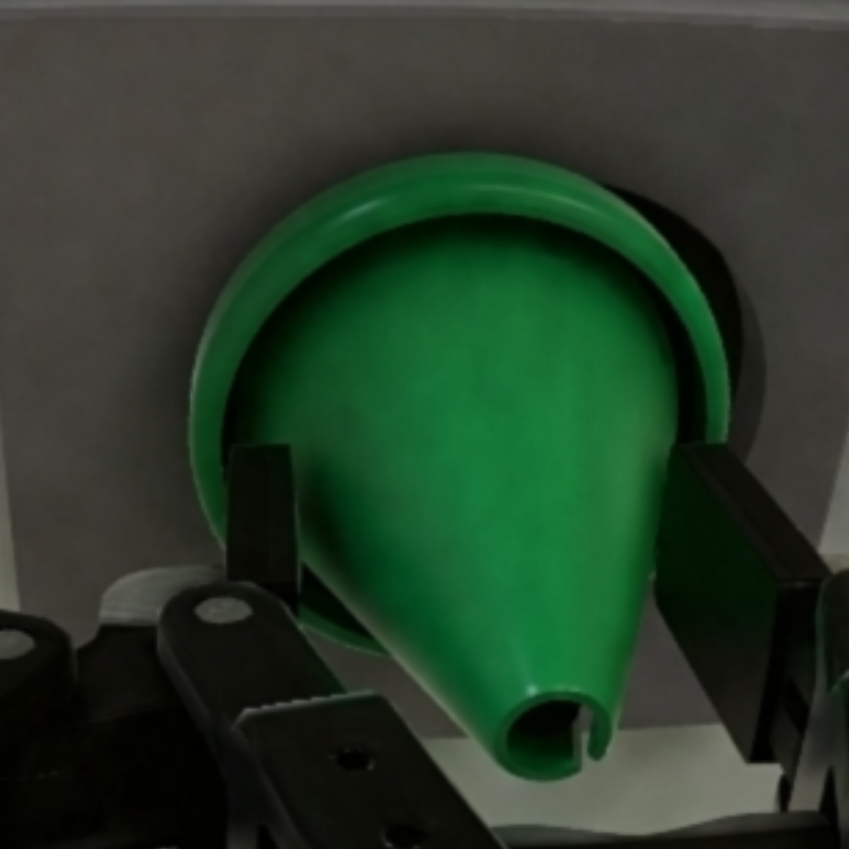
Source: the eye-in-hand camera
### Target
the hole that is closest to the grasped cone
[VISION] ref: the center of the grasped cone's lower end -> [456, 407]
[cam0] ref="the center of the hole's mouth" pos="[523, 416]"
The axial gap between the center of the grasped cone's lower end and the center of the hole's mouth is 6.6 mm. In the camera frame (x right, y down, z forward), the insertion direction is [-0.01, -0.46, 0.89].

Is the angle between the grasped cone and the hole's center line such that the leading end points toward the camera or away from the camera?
Away
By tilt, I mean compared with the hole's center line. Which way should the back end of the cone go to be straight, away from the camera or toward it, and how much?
Away from the camera, 4 degrees.
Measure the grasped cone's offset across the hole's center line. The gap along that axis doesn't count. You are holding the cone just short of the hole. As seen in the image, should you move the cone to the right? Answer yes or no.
Yes
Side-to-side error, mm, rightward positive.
-8.2 mm
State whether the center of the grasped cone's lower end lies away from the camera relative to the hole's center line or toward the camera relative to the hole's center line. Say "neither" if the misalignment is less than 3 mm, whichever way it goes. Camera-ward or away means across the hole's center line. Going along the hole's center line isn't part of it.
Toward
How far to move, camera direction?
8.9 mm away from the camera.
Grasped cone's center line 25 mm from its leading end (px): [485, 502]
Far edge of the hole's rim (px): [576, 603]
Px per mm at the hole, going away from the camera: 6.0
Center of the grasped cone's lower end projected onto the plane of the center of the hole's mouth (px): [449, 382]
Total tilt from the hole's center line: 5°
